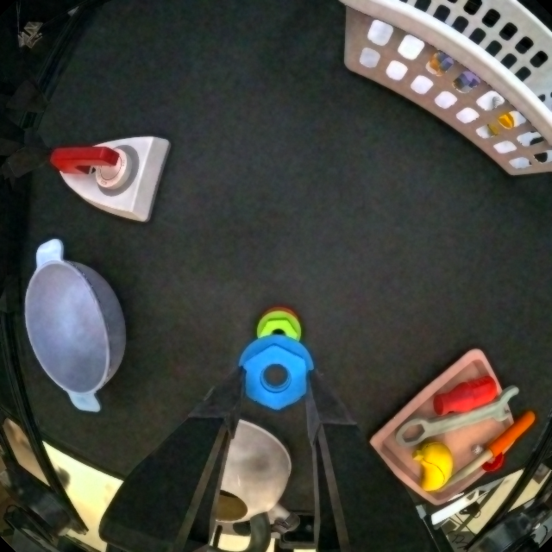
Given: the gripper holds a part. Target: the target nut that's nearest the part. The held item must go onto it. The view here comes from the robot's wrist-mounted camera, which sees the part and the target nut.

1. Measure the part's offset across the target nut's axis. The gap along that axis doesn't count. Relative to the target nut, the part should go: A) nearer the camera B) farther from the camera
B

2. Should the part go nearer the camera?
No

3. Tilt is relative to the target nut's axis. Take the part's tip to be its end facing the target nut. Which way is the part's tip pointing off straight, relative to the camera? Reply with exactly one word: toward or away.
away

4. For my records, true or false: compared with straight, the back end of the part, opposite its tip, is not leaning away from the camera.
True

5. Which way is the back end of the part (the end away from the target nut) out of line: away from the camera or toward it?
Toward it
